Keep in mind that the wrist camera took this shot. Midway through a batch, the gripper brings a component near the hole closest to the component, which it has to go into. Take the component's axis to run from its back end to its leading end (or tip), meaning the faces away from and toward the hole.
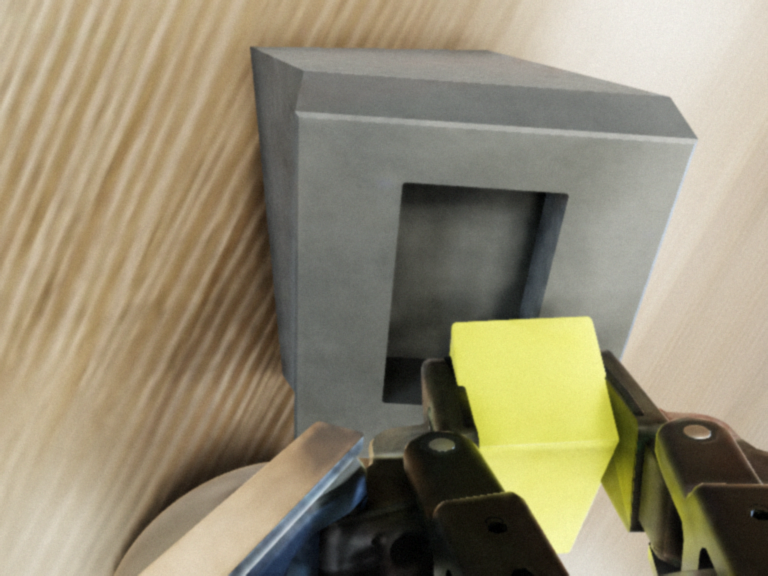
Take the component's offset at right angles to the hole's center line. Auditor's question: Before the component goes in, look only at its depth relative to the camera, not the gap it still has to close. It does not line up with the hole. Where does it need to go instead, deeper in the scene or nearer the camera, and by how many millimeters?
Nearer the camera, 19.5 mm
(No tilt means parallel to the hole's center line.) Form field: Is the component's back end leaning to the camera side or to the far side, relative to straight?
The back end leans 14.2° to the far side.
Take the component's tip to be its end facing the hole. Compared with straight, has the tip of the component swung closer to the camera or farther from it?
closer
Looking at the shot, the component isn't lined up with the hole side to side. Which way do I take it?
Left
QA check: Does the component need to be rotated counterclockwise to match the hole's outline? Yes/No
No
